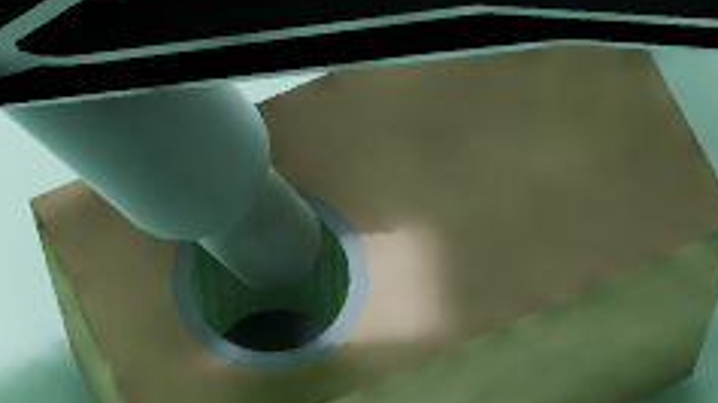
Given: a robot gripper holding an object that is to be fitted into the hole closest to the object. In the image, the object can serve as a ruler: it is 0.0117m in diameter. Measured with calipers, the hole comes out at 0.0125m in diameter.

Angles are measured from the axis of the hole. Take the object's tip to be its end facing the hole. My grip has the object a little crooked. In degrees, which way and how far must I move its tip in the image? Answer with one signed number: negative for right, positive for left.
14°

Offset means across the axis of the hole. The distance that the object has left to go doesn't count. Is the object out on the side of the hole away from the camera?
Yes

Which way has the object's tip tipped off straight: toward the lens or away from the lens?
Away from the lens, by 6°.

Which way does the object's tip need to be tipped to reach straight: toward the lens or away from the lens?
Toward the lens, by 6°.

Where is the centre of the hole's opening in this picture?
(270, 277)

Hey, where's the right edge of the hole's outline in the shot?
(350, 271)

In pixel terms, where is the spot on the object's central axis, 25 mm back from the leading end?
(181, 152)

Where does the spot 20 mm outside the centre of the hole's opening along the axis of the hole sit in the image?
(262, 175)

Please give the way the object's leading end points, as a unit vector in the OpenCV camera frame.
[0.21, 0.18, 0.96]

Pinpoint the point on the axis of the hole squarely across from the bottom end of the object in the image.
(269, 262)

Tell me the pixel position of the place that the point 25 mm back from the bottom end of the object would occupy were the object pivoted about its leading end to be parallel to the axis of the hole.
(265, 108)

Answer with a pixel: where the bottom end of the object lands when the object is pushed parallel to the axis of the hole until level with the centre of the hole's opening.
(276, 259)
